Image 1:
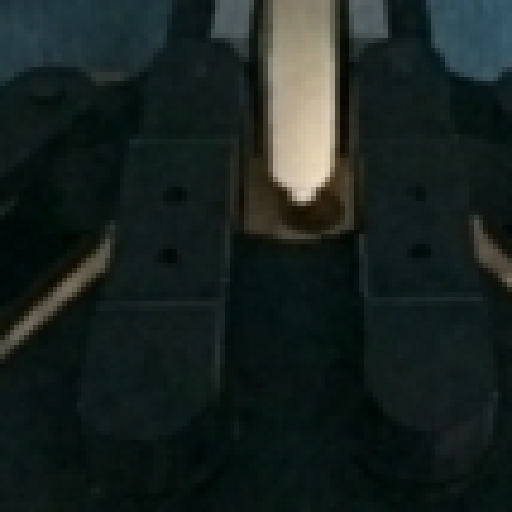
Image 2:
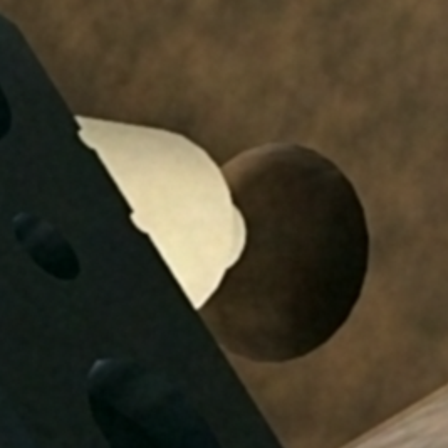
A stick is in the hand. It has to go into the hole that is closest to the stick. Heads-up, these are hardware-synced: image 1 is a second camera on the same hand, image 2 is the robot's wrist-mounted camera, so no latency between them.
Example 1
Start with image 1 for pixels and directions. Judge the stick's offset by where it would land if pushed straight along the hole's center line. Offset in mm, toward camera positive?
-2.4 mm
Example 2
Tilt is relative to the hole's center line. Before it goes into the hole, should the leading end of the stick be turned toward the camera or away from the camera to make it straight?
toward
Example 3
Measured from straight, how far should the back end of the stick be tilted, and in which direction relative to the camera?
2°, away from the camera
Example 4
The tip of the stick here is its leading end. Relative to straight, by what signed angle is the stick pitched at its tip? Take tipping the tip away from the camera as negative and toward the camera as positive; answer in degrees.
-2°
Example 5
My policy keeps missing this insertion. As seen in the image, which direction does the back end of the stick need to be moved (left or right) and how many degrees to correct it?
Right, 2 degrees
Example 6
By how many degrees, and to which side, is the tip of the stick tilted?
2° to the right
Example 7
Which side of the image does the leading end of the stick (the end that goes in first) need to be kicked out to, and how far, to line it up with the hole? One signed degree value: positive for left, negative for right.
2°
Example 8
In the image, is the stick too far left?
Yes
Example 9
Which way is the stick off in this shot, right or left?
It's off to the left.
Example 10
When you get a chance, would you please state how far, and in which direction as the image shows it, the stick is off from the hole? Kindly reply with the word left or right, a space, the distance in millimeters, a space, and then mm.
left 1.8 mm
